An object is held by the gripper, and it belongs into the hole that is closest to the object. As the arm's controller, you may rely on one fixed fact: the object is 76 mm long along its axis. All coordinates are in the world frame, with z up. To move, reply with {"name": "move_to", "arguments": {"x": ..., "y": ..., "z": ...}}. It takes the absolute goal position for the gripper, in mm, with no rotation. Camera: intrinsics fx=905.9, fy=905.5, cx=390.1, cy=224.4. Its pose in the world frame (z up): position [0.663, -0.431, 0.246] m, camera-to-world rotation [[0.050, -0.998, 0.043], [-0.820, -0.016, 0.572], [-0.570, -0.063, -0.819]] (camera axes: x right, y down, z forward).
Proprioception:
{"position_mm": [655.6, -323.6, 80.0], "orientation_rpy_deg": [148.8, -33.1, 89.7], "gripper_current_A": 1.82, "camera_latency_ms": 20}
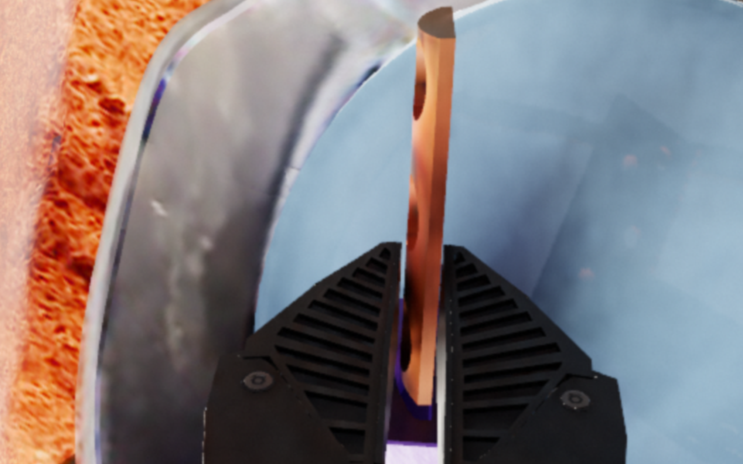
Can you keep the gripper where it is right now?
{"name": "move_to", "arguments": {"x": 655.6, "y": -323.6, "z": 80.0}}
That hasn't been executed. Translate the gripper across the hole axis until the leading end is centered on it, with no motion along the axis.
{"name": "move_to", "arguments": {"x": 657.0, "y": -322.2, "z": 78.5}}
